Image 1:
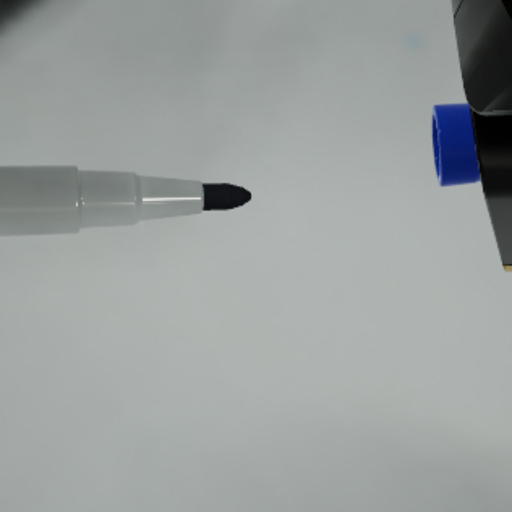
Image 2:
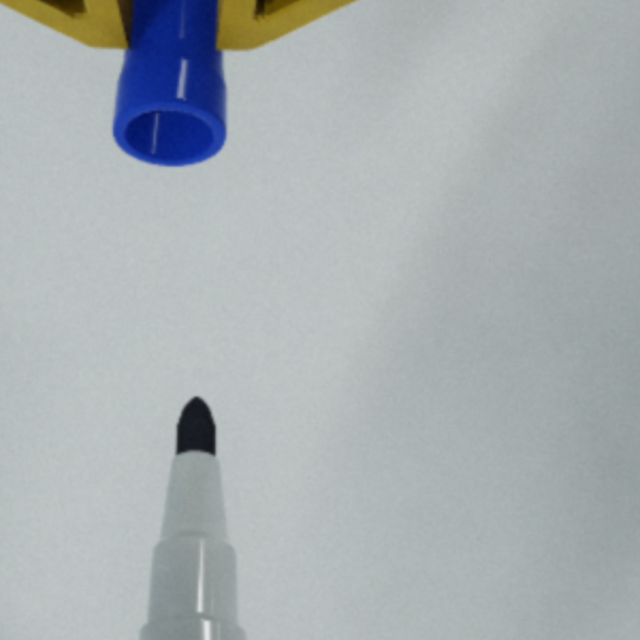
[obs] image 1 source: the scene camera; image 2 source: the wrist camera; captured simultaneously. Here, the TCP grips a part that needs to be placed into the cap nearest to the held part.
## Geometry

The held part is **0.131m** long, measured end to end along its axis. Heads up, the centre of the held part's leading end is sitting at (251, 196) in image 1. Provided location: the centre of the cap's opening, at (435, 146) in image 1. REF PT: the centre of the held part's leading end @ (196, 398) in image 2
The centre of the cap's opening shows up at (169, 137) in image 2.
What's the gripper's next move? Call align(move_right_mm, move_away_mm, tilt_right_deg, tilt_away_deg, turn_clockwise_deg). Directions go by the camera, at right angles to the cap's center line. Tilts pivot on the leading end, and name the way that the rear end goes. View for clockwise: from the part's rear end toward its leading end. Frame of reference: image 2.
align(-4.9, -2.3, -1, 16, 0)
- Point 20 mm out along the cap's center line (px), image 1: (318, 157)
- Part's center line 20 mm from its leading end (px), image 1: (133, 198)
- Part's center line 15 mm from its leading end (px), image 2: (194, 513)
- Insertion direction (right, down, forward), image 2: [0.06, -0.98, 0.19]
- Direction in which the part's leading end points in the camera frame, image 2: [0.04, -0.89, 0.45]
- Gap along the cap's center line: 32 mm
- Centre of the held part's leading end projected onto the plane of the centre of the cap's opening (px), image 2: (208, 149)
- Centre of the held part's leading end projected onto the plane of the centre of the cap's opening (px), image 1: (438, 178)
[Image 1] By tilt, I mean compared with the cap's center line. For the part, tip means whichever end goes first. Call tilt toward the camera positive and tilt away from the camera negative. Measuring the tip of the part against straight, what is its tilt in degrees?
-15°
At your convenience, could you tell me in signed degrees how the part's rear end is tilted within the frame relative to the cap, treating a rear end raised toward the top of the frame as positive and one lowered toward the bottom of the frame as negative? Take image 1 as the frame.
+4°
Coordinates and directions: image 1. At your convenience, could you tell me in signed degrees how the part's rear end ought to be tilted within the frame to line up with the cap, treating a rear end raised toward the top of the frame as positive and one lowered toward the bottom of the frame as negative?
-4°
